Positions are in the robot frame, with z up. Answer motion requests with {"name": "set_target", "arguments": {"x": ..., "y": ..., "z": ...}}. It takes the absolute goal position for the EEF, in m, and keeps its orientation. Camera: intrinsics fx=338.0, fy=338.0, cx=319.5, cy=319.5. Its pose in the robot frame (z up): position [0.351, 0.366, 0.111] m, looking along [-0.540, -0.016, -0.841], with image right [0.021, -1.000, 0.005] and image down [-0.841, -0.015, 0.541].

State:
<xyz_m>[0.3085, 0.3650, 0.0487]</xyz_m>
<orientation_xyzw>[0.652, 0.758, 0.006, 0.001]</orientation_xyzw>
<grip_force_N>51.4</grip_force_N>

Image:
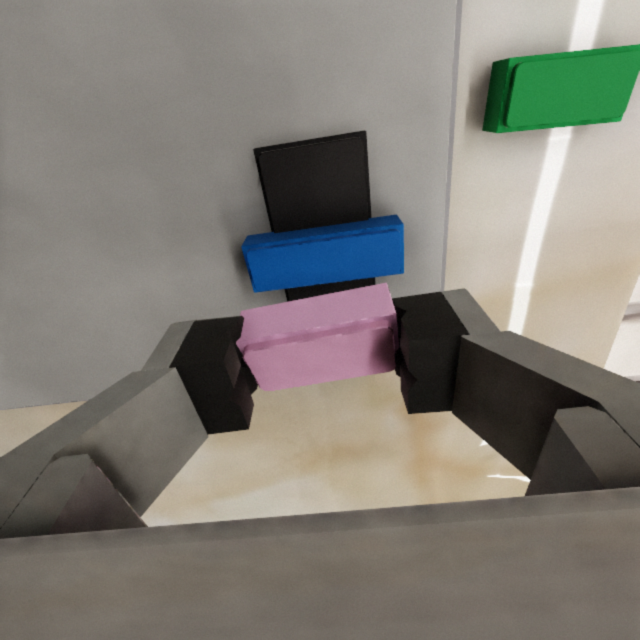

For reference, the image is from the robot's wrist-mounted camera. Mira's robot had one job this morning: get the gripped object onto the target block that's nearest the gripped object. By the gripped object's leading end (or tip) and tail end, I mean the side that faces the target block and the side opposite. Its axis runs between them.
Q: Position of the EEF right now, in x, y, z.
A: [0.3085, 0.3650, 0.0487]
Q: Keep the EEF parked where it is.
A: {"name": "set_target", "arguments": {"x": 0.3085, "y": 0.3650, "z": 0.0487}}
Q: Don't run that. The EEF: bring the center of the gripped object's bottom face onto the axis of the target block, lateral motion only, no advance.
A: {"name": "set_target", "arguments": {"x": 0.3105, "y": 0.3634, "z": 0.0487}}
